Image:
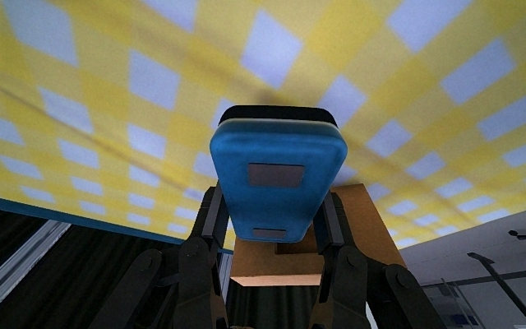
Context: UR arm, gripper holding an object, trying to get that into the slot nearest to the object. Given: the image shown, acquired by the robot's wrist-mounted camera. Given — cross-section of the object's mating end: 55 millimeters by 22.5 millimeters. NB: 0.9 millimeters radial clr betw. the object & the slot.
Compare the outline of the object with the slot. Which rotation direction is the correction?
Counterclockwise
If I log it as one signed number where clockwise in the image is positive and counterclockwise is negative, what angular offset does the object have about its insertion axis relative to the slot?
2°
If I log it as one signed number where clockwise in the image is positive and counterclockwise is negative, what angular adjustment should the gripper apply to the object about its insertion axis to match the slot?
-2°
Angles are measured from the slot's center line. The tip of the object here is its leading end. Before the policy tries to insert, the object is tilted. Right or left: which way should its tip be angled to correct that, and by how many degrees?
Right, 13 degrees
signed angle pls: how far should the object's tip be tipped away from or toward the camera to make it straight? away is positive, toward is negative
-7°
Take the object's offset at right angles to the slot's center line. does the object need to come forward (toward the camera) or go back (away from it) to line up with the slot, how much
forward, 14.7 mm
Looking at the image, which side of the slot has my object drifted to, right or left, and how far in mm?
Left, 29.1 mm
